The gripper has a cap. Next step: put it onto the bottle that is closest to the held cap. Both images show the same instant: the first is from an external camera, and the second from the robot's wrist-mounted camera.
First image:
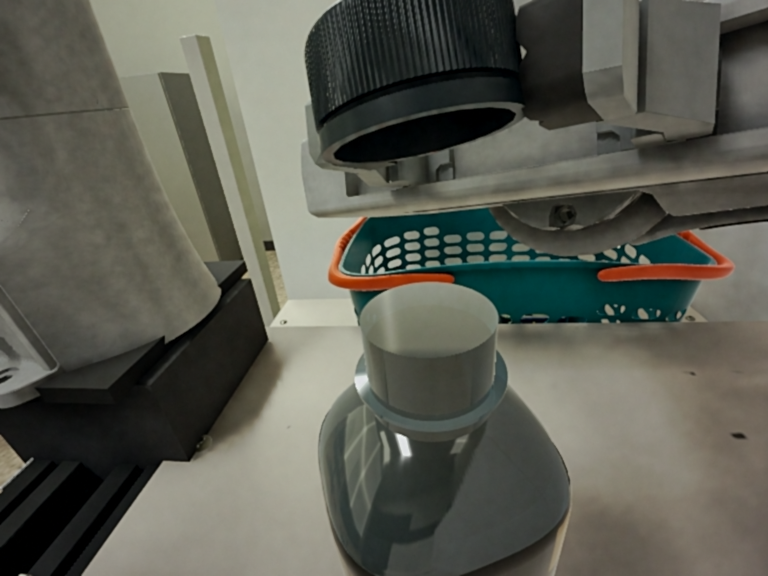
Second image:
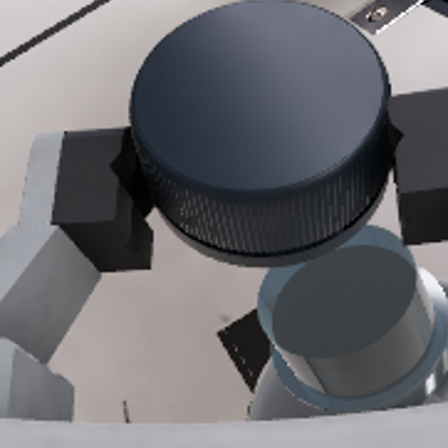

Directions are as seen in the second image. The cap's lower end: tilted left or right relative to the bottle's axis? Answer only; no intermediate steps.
left
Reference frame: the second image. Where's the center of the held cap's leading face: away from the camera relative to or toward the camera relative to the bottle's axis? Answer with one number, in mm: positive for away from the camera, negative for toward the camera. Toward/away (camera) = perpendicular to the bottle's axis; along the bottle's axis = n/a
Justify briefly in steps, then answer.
The second image: lower end at [268, 161], bottle at [335, 287]
The first image: lower end at [421, 140], bottle at [427, 313]
Let g be the gap along the axis, d the offset away from the second image's camera, and s the offset to the right in the second image
s ≈ 0.0 mm
In the second image it looks 22.9 mm out along the axis: 0.63 g + 0.78 d = 22.9
In the first image it looks 33.5 mm out along the axis: 0.84 g - 0.53 d + 0.11 s = 33.5
Solving: g = 38.7 mm, d = -1.9 mm
=> -1.9
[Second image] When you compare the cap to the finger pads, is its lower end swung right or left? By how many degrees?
4° left
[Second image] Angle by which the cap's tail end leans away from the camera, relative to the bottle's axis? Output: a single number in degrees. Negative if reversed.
-15
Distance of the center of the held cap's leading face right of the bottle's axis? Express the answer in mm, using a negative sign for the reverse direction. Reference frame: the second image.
0.0
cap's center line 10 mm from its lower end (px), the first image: [412, 86]
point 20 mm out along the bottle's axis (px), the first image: [423, 234]
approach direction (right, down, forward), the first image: [0.09, 0.88, 0.47]
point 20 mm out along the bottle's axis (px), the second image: [302, 225]
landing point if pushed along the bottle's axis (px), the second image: [338, 293]
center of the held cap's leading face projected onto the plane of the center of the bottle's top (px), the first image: [428, 309]
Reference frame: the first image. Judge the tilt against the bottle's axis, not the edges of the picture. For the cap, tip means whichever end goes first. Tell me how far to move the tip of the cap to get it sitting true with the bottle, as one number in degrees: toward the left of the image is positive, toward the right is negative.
7°
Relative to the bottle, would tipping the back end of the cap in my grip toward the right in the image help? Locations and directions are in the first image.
Yes
